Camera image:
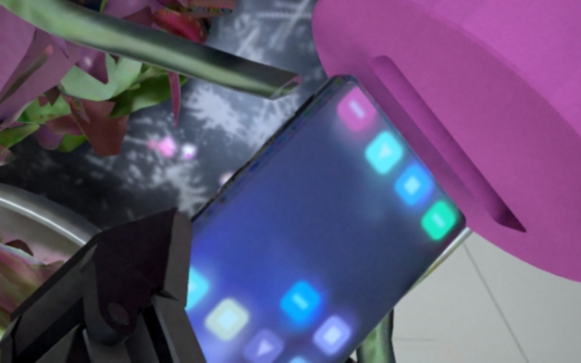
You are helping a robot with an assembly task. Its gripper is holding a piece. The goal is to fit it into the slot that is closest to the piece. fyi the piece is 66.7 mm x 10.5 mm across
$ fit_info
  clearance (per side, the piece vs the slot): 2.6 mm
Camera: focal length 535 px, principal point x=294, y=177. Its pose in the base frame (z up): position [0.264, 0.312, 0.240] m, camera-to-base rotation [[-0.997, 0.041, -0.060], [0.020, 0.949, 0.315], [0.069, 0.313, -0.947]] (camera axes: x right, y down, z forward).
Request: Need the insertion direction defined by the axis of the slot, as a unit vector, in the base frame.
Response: [-0.74, -0.62, -0.28]
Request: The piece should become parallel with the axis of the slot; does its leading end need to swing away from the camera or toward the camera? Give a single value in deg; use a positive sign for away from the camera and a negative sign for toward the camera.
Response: -1
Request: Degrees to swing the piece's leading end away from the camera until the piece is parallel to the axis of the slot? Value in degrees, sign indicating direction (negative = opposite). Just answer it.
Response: -1
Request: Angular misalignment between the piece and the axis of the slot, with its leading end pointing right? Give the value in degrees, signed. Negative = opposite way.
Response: -1
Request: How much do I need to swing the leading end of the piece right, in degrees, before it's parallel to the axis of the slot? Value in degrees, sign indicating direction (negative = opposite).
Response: +1
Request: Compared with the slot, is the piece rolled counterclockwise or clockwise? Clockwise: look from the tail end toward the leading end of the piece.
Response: Clockwise
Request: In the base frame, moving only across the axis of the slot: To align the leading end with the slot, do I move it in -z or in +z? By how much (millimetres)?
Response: +z, 7.6 mm
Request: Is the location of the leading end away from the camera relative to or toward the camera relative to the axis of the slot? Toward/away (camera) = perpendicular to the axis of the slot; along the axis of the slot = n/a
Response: Away
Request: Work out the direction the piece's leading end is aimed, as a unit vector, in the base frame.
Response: [-0.73, -0.62, -0.30]
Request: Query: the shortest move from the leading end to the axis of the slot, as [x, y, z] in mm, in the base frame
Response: [-5.5, 3.1, 7.6]
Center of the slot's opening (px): x=448, y=148
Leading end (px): x=407, y=149
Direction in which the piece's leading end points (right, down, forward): [0.69, -0.71, 0.13]
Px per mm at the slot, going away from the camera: 1.2
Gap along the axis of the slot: 7.2 mm
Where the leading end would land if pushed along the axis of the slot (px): x=423, y=133
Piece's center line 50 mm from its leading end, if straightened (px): x=294, y=264
